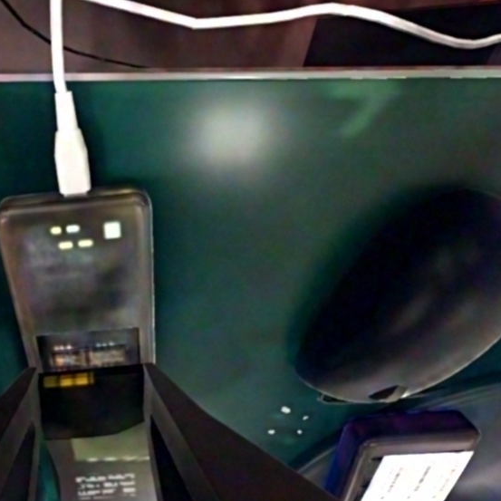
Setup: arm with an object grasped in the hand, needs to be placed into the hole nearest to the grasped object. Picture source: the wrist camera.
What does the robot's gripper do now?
Tilt the object's tail end 5 deg farther from the camera, pivoting on its leading end. Shift the object 4.9 mm farther from the camera. Then push it straight in.
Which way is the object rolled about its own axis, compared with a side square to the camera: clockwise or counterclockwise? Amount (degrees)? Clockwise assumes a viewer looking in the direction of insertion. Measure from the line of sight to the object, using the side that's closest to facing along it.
counterclockwise, 5 deg
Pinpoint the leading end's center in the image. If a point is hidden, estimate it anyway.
(97, 431)
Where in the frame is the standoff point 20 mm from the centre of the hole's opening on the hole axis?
(95, 431)
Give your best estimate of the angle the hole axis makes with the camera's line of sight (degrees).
46 deg
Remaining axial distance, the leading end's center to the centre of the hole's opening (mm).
23.9 mm
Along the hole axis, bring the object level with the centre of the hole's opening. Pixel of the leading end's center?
(96, 378)
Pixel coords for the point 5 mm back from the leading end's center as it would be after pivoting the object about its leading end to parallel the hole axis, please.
(98, 444)
